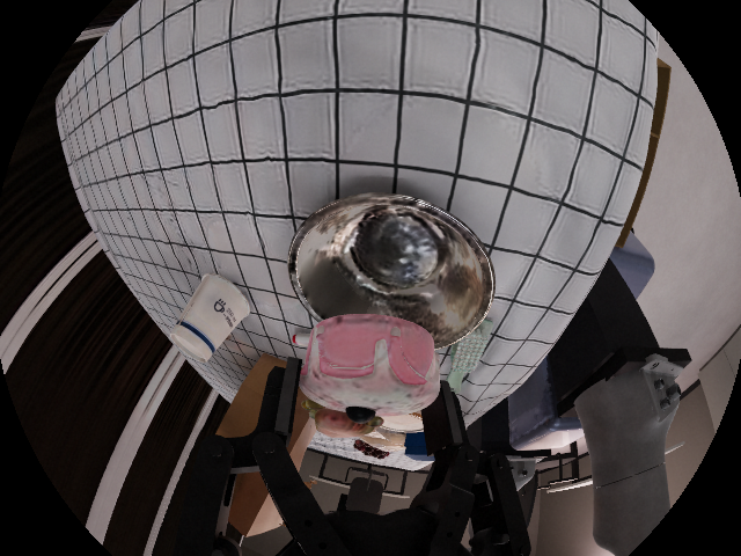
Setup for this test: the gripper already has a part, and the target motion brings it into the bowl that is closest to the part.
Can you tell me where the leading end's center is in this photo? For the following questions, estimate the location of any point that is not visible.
(374, 339)

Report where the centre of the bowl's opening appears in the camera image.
(386, 295)

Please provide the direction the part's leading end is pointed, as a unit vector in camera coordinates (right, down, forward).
[0.08, -0.82, 0.57]

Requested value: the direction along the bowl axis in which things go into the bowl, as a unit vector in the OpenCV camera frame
[0.21, -0.65, 0.73]

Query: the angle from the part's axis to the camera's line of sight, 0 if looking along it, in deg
69

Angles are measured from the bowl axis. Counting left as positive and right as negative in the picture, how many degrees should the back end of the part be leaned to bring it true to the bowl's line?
9°

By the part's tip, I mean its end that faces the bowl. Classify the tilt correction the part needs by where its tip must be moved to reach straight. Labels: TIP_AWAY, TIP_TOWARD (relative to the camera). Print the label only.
TIP_AWAY

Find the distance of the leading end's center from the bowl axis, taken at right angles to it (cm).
0.07
